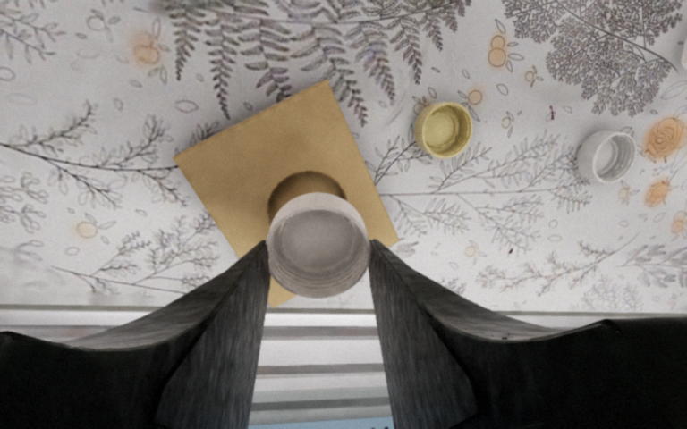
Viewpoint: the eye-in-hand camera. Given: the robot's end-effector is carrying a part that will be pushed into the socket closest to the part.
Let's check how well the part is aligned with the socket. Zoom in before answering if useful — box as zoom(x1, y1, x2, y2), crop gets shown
zoom(230, 120, 390, 280)
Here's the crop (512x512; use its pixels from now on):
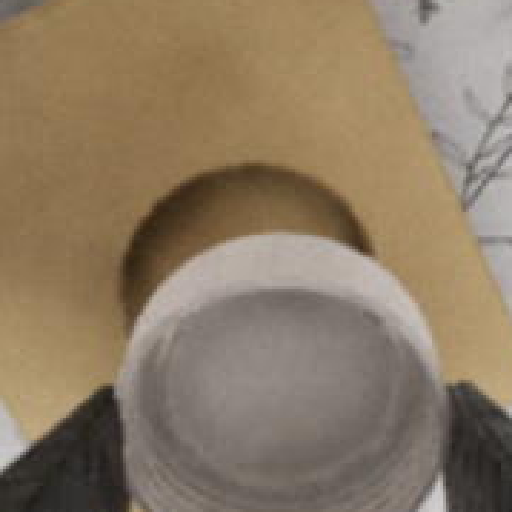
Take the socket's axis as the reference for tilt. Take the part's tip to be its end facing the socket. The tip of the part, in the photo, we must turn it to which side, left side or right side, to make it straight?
left
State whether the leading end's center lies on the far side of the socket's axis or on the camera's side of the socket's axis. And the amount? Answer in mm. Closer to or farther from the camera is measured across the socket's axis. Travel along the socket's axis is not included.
Far side, 0.6 mm
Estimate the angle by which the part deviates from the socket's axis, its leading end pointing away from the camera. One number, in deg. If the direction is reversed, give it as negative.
-4
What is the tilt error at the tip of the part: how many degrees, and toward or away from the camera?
4° toward the camera
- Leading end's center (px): [282, 369]
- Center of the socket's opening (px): [251, 293]
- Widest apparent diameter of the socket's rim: 262 px
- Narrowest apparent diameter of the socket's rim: 247 px
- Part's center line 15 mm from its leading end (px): [282, 427]
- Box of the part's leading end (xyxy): [131, 229, 430, 495]
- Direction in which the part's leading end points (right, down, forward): [-0.07, -0.41, 0.91]
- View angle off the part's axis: 28°
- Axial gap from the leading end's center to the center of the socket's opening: 32.7 mm
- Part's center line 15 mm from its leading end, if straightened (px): [299, 413]
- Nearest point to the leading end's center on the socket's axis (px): [280, 365]
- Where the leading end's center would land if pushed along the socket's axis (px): [252, 296]
